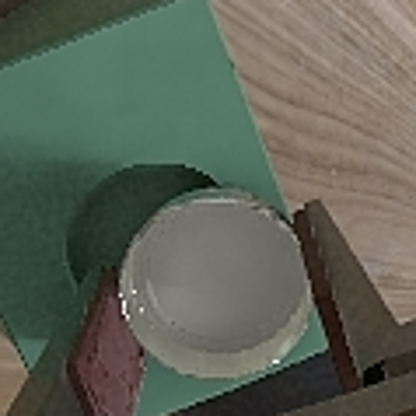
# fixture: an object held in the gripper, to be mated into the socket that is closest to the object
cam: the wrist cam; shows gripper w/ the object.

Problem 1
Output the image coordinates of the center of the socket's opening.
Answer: [157, 254]

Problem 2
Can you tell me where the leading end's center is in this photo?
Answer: [219, 272]

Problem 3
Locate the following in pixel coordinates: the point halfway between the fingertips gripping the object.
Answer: [219, 283]

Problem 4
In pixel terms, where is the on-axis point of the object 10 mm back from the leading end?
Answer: [216, 287]

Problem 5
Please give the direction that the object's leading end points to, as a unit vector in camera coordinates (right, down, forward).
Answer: [0.09, 0.02, 1.00]

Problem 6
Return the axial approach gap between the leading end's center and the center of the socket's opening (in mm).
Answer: 5.1 mm

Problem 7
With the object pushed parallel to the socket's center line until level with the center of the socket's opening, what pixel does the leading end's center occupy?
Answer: [215, 265]

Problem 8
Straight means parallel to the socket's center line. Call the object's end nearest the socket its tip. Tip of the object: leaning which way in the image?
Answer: Right

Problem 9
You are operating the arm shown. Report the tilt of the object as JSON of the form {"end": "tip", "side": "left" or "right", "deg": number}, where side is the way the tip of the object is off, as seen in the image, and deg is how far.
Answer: {"end": "tip", "side": "right", "deg": 10.4}

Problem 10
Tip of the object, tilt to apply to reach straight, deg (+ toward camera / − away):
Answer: 5.7°

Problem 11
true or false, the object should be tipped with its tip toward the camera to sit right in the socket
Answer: true

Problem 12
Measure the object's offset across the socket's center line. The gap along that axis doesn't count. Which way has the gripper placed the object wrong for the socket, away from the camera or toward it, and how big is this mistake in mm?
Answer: Away from the camera, 7.1 mm.

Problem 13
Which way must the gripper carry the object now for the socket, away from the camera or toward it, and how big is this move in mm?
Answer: Toward the camera, 7.1 mm.
